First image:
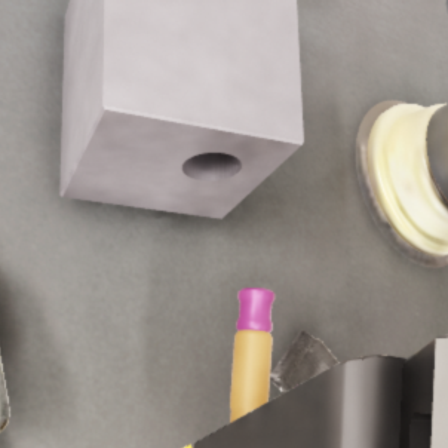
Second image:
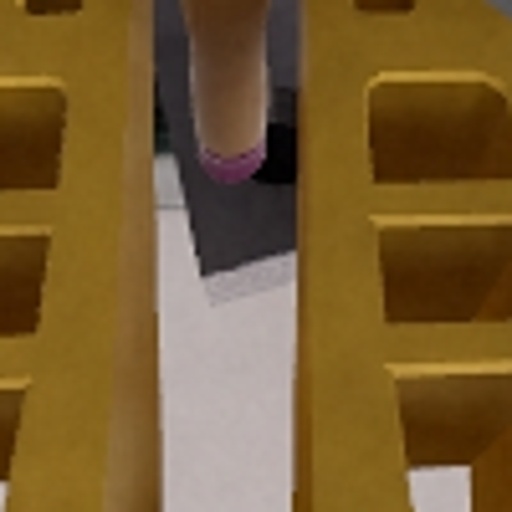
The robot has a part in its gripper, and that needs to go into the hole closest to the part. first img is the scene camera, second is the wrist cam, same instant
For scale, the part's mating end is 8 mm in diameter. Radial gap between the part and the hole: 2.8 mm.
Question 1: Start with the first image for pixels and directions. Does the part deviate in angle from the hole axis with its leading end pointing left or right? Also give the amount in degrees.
Right, 5.4°
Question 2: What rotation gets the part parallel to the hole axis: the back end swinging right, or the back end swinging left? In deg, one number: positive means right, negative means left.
5.4
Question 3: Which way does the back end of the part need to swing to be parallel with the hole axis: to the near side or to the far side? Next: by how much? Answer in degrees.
Near side, 6.7°
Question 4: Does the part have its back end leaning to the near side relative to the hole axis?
No
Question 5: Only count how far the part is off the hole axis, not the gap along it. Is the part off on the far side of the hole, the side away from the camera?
No
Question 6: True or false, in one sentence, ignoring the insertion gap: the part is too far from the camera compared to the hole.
False, it is not too far from the camera.
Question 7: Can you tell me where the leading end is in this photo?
[256, 290]
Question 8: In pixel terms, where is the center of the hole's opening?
[211, 167]
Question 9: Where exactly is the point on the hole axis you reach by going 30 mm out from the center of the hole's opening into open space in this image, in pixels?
[214, 294]
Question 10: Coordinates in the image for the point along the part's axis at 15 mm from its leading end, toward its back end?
[251, 360]
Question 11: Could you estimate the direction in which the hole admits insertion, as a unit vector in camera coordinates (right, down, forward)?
[0.00, -0.98, 0.21]
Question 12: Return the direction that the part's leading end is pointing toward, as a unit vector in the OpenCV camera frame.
[0.08, -0.99, 0.08]
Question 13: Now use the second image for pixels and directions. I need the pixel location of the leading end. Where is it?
[231, 150]
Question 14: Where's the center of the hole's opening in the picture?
[277, 135]
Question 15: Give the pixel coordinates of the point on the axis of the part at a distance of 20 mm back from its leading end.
[229, 89]
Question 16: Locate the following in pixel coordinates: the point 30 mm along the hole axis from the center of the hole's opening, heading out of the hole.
[282, 89]
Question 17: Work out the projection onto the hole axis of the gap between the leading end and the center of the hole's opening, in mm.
30.0 mm
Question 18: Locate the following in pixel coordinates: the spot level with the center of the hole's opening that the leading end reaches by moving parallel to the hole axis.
[234, 188]
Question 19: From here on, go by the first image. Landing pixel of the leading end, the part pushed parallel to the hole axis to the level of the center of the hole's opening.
[252, 161]
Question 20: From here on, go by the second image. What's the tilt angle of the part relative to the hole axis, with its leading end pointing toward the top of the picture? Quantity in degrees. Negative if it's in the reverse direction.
-8.6
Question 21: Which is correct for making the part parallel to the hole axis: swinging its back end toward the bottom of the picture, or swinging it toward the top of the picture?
Down
